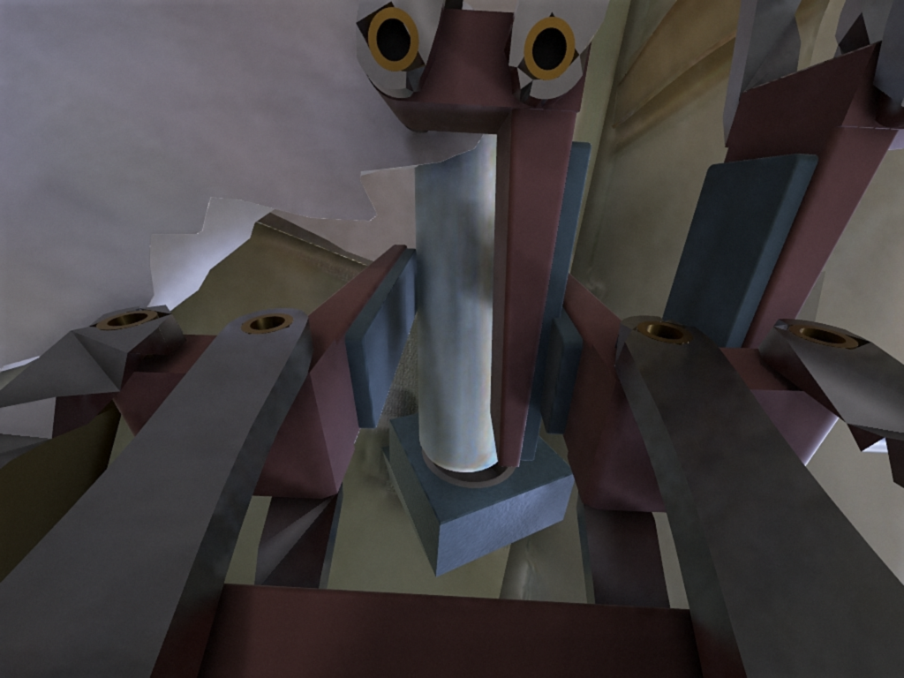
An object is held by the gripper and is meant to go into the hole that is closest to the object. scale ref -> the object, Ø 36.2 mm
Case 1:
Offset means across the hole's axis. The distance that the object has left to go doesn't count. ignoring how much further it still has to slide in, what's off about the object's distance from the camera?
it's too close

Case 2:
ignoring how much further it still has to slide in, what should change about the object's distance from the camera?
make it farther

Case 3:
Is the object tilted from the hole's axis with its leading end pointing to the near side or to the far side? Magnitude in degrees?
1 degree to the near side

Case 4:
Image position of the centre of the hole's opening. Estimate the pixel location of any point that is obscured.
x=469, y=449

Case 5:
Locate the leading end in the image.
x=464, y=441

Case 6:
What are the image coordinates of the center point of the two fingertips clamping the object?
x=465, y=280

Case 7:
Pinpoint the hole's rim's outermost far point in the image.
x=472, y=423

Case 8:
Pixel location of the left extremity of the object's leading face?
x=422, y=438

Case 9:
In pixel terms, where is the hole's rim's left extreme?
x=429, y=443

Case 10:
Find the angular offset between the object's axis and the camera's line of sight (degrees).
50

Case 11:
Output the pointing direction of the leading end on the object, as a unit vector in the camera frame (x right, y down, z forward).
[0.01, 0.92, 0.39]

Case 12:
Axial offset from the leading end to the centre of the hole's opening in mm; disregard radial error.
12.4 mm

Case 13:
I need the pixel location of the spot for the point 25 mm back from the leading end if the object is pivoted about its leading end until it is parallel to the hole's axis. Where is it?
x=469, y=389

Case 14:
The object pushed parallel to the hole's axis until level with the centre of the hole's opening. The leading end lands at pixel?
x=461, y=464
